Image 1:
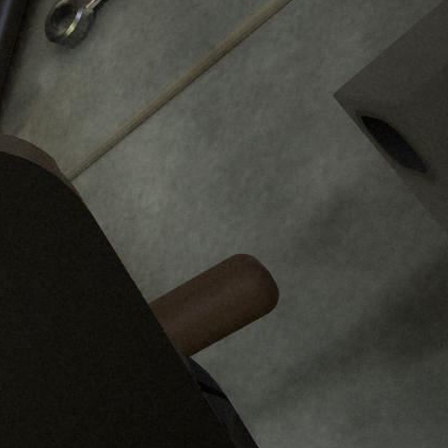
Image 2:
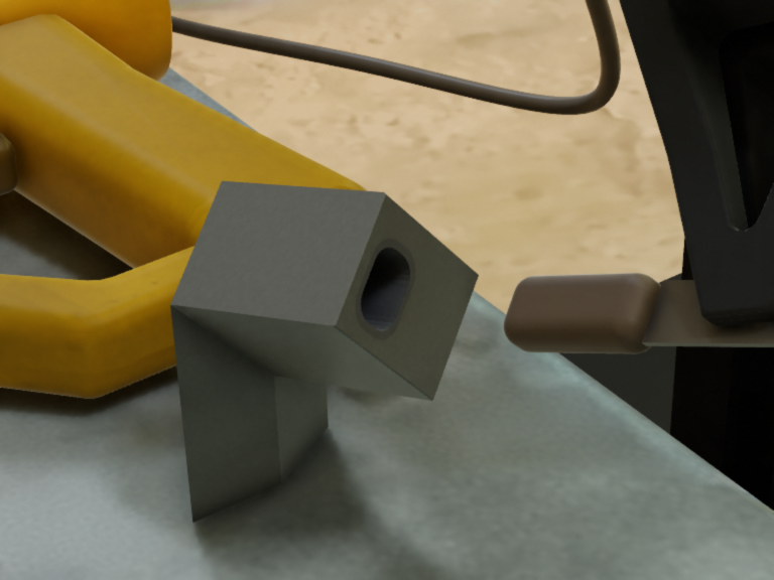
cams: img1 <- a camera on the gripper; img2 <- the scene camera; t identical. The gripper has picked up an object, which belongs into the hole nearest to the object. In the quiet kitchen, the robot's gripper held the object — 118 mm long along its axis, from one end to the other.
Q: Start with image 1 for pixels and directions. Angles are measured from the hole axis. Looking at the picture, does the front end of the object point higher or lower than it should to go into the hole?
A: lower
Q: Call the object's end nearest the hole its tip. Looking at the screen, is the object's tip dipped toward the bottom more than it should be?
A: Yes
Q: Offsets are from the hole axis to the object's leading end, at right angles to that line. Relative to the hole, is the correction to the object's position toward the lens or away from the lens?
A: Toward the lens
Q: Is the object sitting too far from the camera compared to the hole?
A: Yes
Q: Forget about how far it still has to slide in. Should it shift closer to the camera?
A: Yes
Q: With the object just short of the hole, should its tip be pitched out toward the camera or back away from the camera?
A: Out toward the camera
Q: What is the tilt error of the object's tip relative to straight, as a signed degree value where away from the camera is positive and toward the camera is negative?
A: +5°
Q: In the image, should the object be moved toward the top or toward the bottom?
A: Top
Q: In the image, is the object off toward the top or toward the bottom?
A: Bottom
